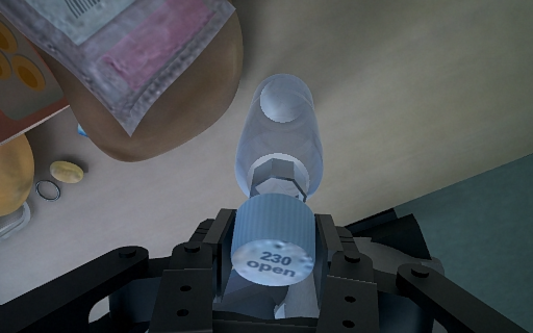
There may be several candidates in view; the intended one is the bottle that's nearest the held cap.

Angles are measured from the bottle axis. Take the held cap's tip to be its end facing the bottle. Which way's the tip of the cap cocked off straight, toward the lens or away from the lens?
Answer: Toward
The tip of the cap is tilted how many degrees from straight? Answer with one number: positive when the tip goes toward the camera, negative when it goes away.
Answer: +15.3°
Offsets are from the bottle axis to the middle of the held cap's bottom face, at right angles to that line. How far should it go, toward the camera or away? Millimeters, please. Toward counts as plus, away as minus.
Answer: -2.0 mm
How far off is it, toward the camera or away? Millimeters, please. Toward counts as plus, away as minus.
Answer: +2.0 mm
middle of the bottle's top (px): (276, 201)
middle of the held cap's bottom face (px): (275, 219)
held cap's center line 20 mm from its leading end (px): (272, 259)
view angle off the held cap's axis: 49.9°
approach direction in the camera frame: [0.06, -0.44, 0.89]
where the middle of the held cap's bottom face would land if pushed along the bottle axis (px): (276, 197)
